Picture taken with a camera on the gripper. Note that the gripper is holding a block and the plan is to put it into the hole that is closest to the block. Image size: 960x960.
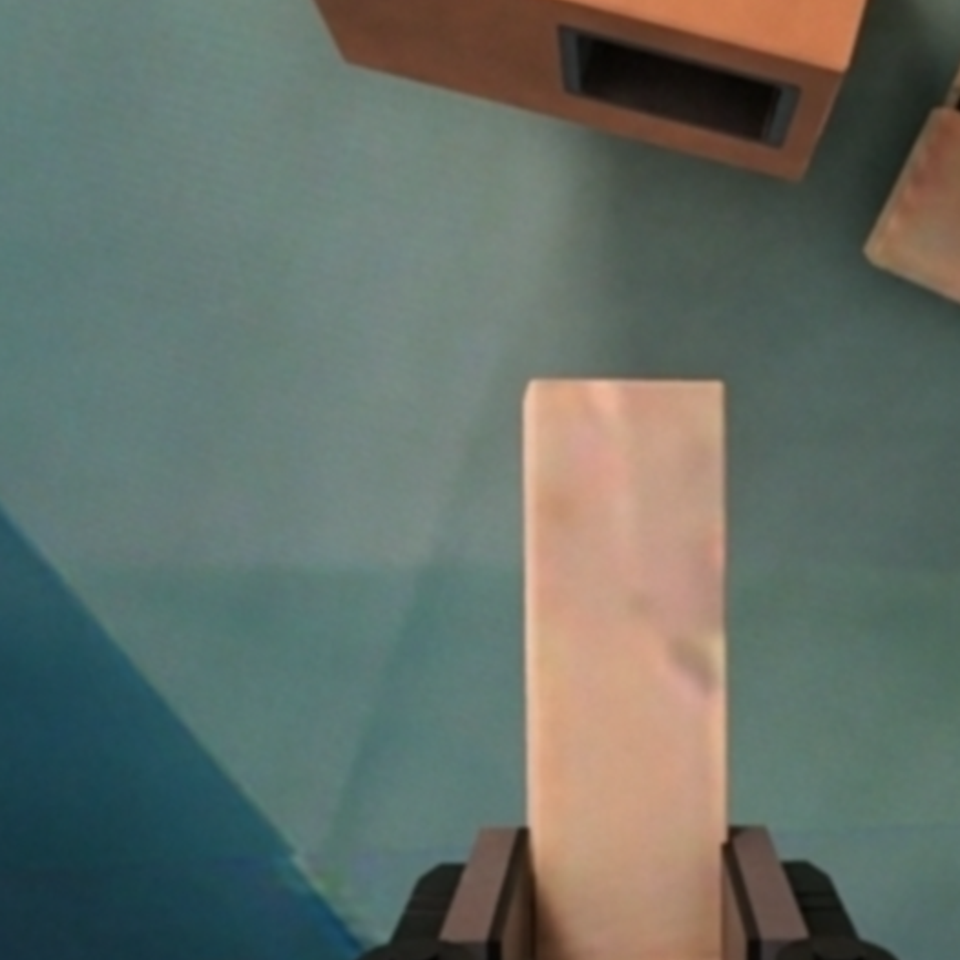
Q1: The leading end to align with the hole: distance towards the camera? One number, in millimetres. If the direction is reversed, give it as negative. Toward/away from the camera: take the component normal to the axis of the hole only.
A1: 3
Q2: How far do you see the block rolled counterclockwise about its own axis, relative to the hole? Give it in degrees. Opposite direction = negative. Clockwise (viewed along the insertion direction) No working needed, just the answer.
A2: -8
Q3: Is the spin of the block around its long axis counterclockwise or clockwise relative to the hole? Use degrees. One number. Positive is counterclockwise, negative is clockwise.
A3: -8
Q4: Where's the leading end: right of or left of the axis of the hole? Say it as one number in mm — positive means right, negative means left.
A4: 3
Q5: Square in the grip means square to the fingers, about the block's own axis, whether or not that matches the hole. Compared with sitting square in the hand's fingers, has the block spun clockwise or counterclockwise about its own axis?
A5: Clockwise
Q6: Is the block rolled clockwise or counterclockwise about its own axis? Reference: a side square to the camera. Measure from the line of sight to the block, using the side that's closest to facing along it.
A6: Clockwise
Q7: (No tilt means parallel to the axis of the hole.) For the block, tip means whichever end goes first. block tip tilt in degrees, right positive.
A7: -16
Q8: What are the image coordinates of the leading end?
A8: [621, 389]
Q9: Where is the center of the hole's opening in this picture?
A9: [676, 90]
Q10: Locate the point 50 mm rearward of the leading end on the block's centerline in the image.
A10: [624, 771]
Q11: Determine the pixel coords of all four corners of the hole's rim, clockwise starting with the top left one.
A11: [575, 33], [782, 87], [766, 141], [580, 92]
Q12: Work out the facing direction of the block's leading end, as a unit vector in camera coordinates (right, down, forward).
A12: [-0.01, -1.00, -0.02]
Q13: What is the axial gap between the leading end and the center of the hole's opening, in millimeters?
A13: 38 mm
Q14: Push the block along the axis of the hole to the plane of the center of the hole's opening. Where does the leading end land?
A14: [697, 108]
